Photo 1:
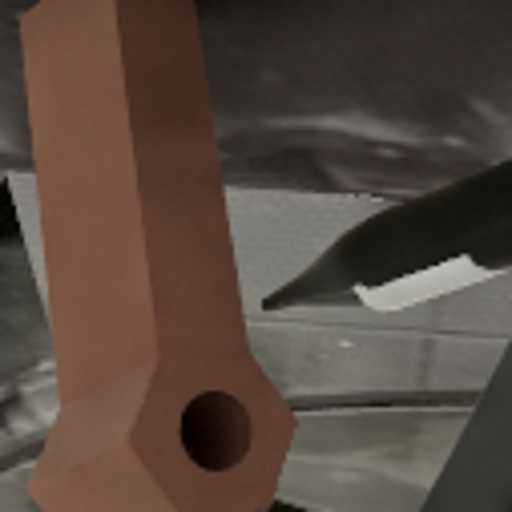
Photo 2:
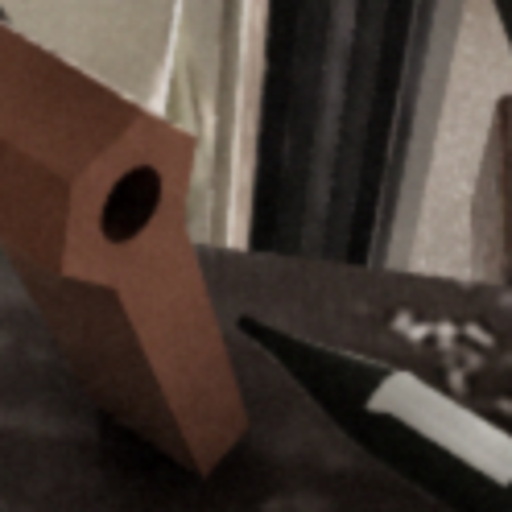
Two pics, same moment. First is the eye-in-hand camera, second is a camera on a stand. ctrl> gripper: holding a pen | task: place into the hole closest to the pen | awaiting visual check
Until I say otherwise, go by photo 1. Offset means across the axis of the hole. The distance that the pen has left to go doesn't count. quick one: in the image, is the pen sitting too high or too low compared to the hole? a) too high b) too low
a
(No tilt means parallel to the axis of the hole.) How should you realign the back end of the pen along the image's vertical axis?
Tilt it up
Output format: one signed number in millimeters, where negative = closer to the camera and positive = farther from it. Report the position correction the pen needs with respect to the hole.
-3
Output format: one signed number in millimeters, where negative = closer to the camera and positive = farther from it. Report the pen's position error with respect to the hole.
3
